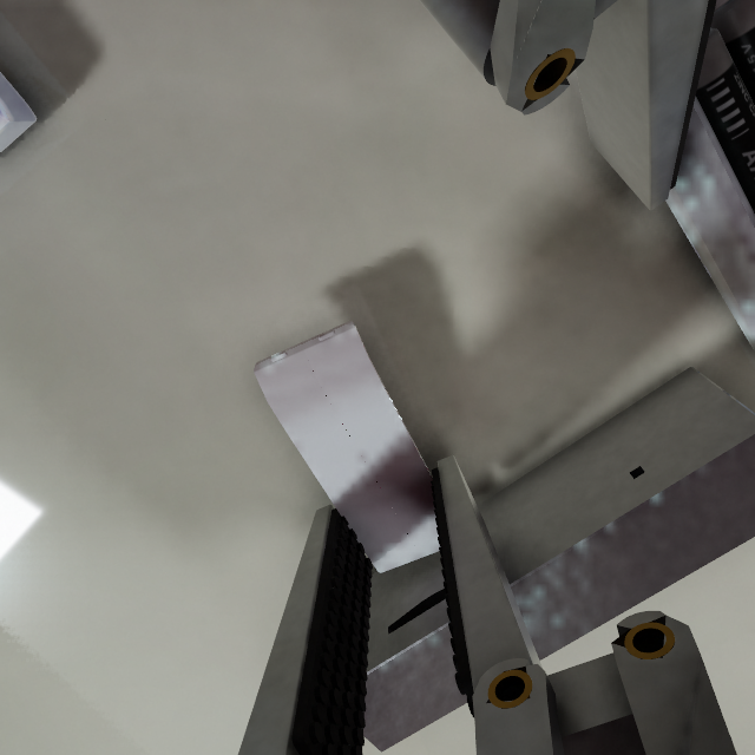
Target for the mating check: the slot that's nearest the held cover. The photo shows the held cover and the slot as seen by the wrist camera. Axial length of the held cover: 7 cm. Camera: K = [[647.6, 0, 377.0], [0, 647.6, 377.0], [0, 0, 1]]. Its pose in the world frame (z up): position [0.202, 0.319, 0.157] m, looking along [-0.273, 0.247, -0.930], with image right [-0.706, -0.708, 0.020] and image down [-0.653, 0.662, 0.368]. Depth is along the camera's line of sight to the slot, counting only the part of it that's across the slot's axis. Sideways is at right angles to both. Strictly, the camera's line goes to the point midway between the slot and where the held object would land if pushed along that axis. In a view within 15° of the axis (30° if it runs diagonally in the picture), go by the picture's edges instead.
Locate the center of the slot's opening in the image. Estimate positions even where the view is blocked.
(428, 603)
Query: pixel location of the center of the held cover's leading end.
(421, 554)
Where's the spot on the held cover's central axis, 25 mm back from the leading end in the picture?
(384, 489)
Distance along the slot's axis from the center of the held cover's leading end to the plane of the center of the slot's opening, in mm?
4.1 mm
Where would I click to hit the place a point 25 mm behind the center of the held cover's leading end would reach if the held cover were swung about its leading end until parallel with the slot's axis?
(364, 492)
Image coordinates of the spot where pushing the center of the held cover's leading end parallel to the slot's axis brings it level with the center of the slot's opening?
(430, 564)
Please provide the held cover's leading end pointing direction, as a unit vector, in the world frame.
[-0.93, 0.34, -0.13]
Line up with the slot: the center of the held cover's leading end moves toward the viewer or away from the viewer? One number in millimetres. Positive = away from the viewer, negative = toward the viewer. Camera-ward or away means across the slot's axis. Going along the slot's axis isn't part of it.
-11.8
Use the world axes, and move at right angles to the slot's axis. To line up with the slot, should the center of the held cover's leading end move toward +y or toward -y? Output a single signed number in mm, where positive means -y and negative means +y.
-2.2
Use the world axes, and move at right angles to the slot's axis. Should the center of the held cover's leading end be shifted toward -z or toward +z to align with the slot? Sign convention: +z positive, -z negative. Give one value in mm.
13.6
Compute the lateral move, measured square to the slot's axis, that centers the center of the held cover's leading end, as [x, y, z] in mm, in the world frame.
[0.3, 2.2, 13.6]
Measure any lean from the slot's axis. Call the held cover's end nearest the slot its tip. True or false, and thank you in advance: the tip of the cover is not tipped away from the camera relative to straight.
False
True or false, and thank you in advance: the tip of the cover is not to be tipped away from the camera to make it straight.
True
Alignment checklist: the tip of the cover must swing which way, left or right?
right
